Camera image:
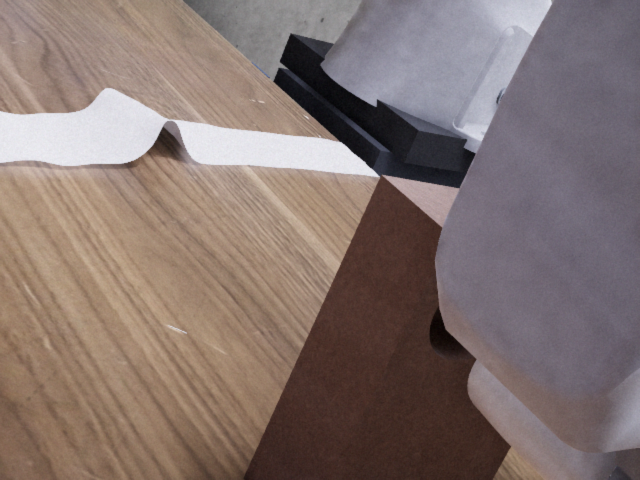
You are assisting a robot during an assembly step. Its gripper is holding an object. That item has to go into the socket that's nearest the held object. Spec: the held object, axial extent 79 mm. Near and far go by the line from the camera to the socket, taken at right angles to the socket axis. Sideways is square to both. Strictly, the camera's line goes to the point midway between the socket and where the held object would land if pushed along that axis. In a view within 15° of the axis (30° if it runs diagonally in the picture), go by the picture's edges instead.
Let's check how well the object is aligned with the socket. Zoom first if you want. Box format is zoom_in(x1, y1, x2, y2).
zoom_in(310, 150, 640, 480)
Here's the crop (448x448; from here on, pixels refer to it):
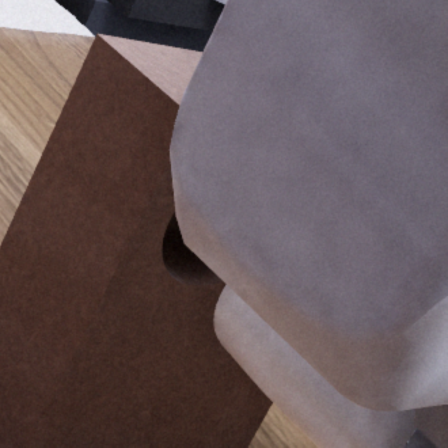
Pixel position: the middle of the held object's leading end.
[276, 290]
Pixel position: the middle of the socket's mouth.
[229, 223]
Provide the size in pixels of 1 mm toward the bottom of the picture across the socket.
5.1
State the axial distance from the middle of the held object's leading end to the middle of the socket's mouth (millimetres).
17.7 mm
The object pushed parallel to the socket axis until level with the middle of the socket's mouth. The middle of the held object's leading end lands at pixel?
[221, 238]
